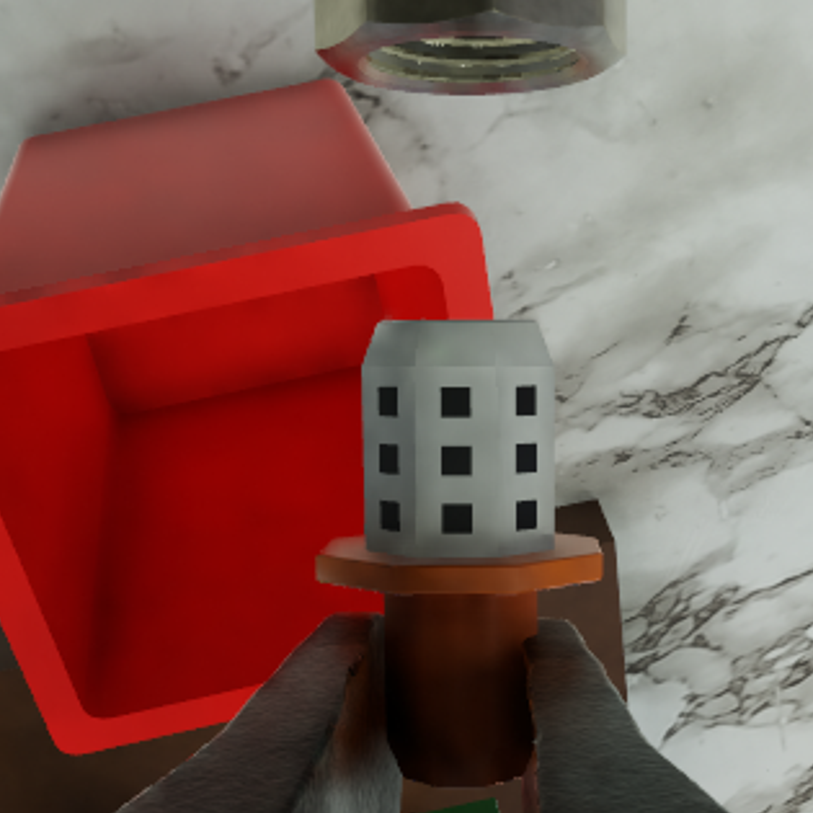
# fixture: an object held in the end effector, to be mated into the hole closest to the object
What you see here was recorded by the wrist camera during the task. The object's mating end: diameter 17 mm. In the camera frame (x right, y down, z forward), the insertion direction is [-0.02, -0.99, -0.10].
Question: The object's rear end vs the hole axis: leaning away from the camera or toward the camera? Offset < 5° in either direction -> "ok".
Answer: ok
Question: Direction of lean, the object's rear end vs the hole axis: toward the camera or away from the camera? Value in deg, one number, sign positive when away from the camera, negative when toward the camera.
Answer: 3.0
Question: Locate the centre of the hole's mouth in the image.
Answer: (472, 65)
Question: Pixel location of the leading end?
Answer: (458, 320)
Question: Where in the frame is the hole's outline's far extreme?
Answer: (472, 89)
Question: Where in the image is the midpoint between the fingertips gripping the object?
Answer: (460, 600)
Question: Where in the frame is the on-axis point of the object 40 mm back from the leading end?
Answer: (463, 751)
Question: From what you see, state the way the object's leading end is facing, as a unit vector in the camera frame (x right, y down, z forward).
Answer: [-0.01, -0.99, -0.15]
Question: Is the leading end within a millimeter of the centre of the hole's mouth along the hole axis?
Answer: No
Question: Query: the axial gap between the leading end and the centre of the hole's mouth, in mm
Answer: 22 mm
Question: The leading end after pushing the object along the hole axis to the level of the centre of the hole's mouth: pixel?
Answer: (453, 65)
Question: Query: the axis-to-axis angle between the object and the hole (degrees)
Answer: 3.0°
